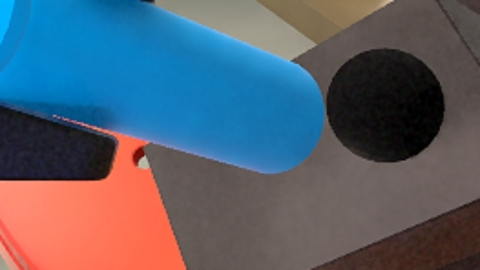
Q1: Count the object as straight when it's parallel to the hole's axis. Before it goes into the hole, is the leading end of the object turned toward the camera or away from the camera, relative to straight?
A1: toward
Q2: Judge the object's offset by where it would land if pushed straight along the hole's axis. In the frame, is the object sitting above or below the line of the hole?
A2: Below
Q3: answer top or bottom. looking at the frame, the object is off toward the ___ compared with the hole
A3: bottom
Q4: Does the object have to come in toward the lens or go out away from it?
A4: in
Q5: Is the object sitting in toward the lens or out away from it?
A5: out
